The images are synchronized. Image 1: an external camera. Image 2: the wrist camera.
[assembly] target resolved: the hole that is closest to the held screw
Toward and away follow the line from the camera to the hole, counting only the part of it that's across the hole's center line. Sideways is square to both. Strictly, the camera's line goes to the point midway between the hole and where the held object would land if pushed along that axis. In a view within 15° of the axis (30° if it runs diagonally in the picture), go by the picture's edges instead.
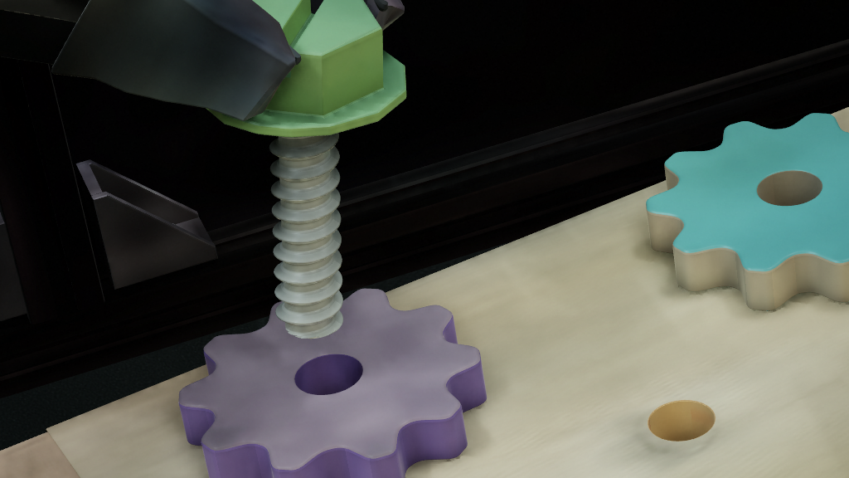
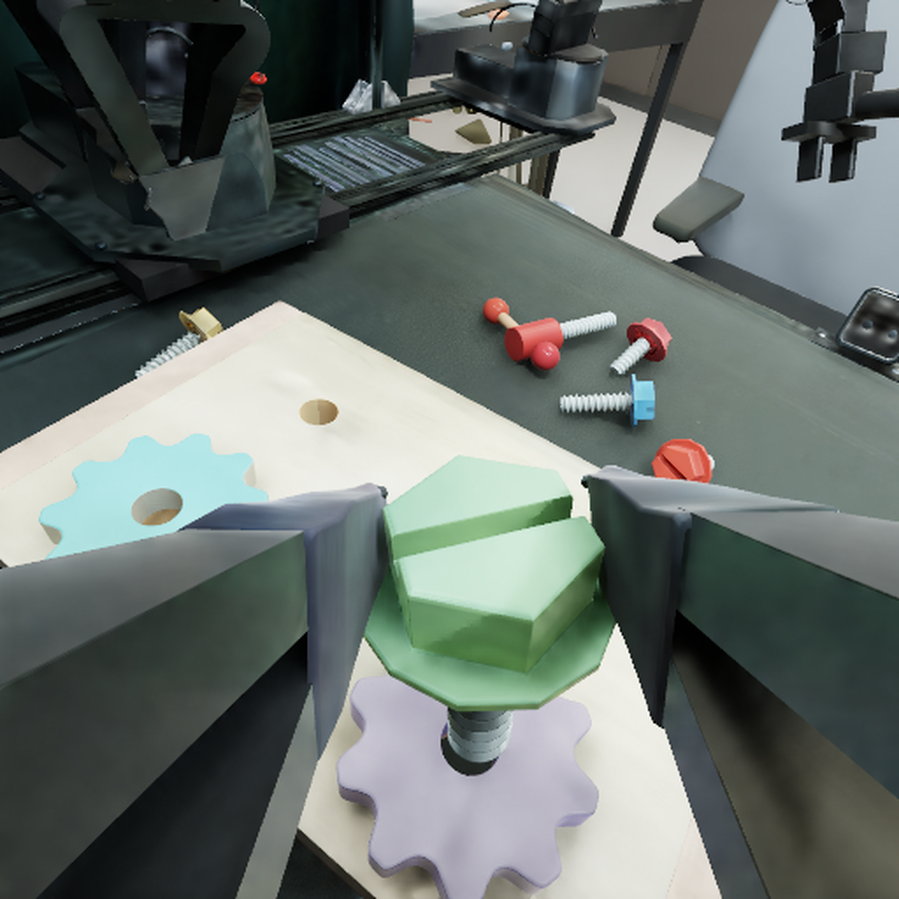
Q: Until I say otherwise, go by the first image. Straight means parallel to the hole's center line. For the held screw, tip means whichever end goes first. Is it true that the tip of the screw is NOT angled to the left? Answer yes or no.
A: no

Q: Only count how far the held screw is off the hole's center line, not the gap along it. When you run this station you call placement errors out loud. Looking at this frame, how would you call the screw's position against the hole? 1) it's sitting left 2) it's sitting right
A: 1

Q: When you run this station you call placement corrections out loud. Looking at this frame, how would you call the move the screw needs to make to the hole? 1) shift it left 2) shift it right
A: 2

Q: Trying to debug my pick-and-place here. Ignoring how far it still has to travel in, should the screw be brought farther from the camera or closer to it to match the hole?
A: Closer

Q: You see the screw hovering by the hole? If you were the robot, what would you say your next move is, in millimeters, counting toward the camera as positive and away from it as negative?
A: +1.3 mm

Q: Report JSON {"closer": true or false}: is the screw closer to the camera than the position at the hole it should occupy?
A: {"closer": false}

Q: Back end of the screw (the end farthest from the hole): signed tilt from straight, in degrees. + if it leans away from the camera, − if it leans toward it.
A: 2.5°

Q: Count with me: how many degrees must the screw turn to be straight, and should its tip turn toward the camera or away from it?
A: 2.5 degrees, away from the camera.
